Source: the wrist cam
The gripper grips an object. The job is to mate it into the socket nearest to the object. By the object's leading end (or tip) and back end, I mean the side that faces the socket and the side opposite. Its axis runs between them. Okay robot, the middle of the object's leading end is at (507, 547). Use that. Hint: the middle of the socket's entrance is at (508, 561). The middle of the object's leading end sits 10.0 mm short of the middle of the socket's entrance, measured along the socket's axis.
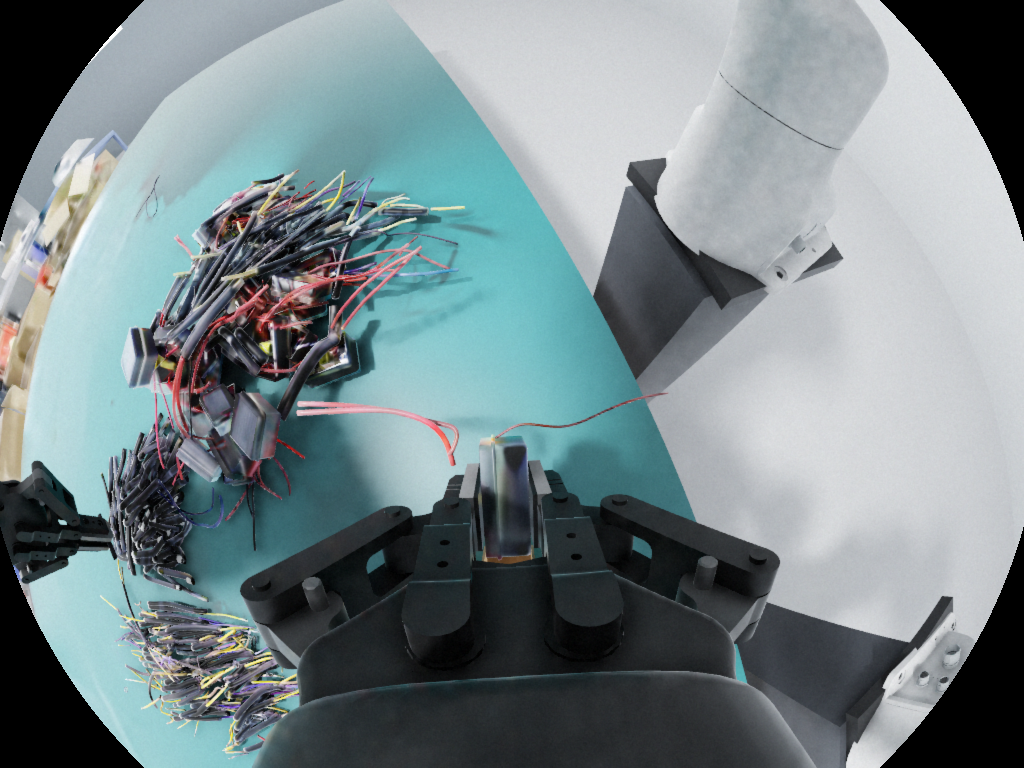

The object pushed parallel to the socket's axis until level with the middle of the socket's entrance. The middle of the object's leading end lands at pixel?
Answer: (508, 567)

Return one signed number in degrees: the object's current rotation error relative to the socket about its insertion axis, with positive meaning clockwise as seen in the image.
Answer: -3

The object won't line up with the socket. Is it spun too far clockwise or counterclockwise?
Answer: It's spun 3° too far counterclockwise.

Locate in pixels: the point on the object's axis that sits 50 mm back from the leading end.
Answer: (500, 431)

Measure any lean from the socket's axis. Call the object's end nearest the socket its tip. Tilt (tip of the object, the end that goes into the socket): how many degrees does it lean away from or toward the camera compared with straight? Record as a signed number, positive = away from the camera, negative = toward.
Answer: -2°

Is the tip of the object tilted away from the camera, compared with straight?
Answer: No

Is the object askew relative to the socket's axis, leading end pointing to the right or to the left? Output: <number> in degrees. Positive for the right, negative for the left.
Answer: 0

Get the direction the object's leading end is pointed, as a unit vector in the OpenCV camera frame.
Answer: [0.05, 1.00, 0.00]

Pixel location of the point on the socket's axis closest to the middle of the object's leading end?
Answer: (507, 542)

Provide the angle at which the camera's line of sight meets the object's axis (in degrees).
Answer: 64°

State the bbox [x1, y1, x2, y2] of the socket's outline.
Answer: [481, 544, 534, 580]

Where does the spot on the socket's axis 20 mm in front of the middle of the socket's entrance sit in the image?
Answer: (506, 521)

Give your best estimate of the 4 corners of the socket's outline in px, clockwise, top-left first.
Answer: (486, 546), (530, 544), (534, 578), (481, 580)

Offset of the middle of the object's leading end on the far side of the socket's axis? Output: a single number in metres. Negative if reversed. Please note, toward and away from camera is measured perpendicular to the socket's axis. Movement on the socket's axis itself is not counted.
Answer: -0.005

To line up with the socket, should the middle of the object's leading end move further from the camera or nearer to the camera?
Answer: Further
